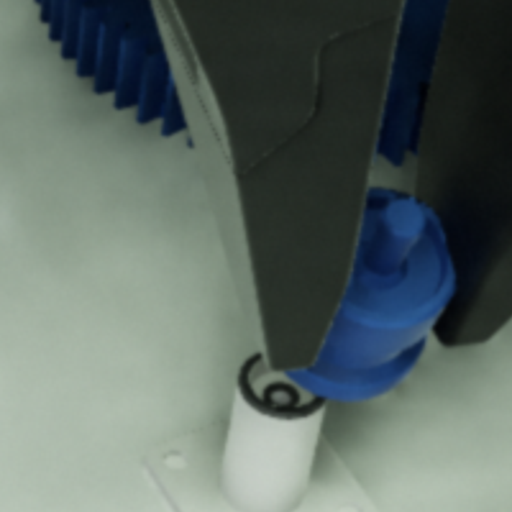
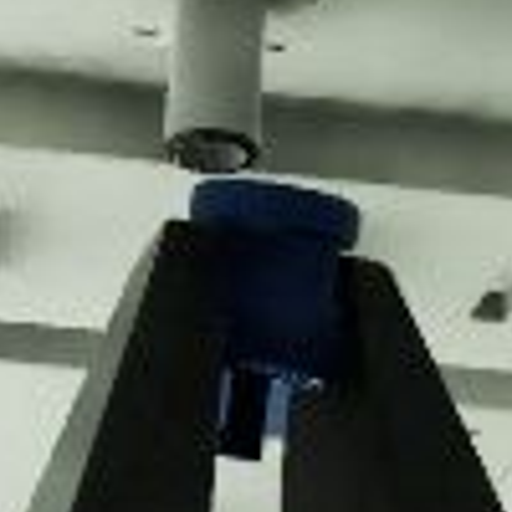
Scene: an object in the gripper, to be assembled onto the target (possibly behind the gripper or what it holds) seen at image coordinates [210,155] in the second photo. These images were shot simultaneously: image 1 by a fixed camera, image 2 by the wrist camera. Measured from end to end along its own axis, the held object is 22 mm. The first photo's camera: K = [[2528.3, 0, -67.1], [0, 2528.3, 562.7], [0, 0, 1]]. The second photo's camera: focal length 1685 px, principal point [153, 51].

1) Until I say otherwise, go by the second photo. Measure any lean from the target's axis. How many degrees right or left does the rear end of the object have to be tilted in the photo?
6° right.

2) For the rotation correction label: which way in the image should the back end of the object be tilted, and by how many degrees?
Right, 6°

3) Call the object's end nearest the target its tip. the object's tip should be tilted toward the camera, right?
no

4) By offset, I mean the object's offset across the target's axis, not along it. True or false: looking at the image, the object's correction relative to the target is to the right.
False

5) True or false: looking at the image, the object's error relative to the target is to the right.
True

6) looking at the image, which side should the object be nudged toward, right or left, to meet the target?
left
